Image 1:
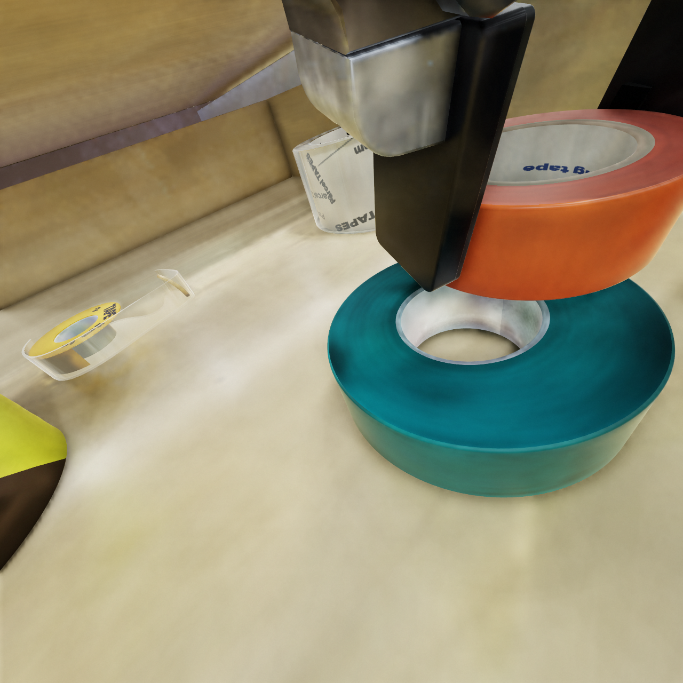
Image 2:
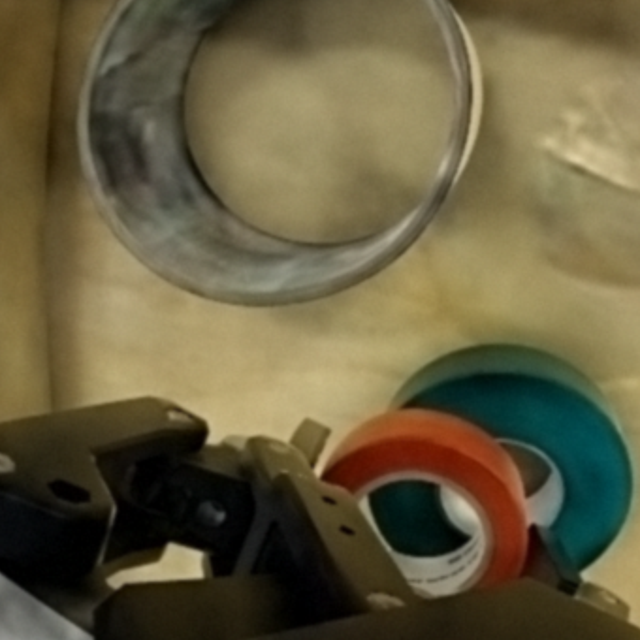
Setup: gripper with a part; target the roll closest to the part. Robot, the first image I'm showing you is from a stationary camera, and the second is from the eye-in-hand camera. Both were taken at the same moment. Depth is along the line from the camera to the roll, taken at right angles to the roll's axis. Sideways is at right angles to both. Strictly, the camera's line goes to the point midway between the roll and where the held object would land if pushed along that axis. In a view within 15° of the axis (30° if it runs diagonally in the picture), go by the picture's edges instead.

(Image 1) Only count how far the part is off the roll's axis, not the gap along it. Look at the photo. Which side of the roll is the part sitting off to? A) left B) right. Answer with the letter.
B
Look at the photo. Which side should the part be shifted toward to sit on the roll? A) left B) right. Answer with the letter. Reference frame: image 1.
A
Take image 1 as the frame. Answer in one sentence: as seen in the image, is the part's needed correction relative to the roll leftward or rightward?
Its needed correction is leftward.
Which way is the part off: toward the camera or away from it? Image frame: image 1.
Away from the camera, 17.8 mm.
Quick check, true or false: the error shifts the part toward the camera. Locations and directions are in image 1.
False
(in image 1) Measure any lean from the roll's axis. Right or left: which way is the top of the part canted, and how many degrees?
Right, 5 degrees
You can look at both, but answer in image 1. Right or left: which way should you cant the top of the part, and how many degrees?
Left, 5 degrees
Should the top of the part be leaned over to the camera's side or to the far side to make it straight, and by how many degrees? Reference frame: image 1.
To the far side, 3 degrees.
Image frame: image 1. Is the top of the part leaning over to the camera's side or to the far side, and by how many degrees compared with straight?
To the camera's side, 3 degrees.
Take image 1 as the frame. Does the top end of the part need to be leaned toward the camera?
No
